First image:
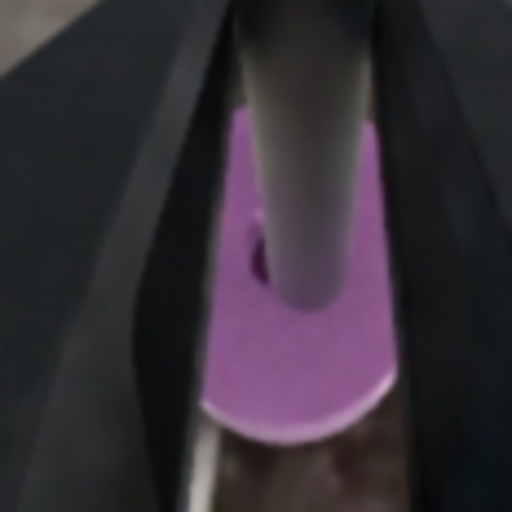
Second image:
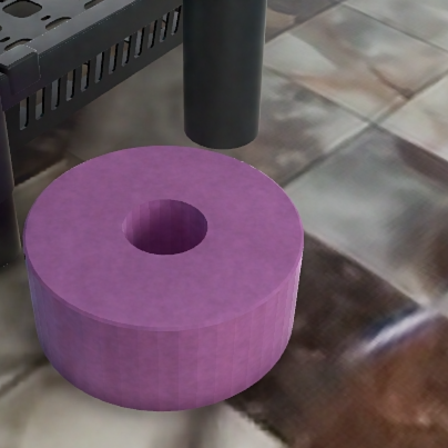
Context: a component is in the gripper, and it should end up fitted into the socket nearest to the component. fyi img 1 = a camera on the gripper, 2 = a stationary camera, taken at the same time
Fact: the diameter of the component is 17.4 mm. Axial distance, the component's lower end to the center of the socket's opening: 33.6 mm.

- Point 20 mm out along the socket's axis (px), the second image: (164, 164)
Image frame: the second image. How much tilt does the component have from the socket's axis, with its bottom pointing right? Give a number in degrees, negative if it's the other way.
1
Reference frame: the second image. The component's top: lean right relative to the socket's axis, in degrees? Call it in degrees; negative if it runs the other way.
-1
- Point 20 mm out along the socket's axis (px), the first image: (287, 217)
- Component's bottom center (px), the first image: (308, 263)
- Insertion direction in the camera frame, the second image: [-0.06, 0.72, 0.69]
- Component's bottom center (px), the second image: (221, 127)
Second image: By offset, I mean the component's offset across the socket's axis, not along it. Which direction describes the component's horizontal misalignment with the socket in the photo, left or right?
Right
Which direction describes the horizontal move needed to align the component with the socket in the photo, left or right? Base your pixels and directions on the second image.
Left
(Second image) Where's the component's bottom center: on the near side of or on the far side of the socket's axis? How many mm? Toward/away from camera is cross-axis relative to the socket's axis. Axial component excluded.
3.5 mm to the near side
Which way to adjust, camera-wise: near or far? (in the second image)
Far.
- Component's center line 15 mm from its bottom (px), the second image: (222, 70)
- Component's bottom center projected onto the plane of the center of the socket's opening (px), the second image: (216, 236)
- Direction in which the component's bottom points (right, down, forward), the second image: [-0.05, 0.73, 0.68]
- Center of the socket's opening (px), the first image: (289, 241)
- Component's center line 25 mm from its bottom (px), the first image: (308, 226)
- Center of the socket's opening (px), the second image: (165, 226)
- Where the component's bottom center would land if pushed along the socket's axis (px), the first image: (309, 301)
